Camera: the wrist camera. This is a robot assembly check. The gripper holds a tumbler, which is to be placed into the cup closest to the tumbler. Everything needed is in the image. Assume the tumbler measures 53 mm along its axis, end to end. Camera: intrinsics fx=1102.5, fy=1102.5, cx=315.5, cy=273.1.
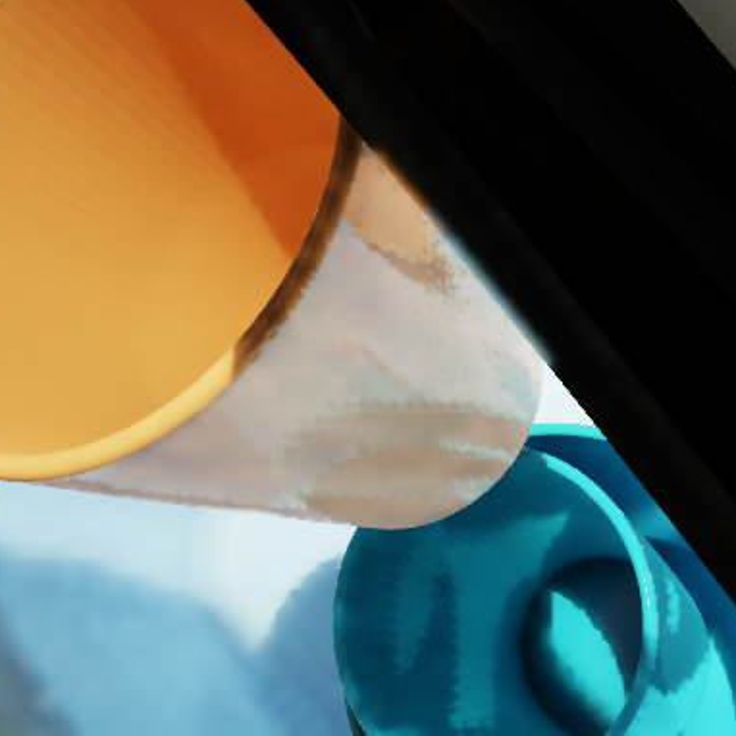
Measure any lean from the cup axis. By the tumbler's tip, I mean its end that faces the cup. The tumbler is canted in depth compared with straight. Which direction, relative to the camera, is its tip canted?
Away from the camera
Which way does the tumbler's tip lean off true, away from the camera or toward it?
Away
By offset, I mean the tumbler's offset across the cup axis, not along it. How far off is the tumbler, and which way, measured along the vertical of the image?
19.4 mm toward the top
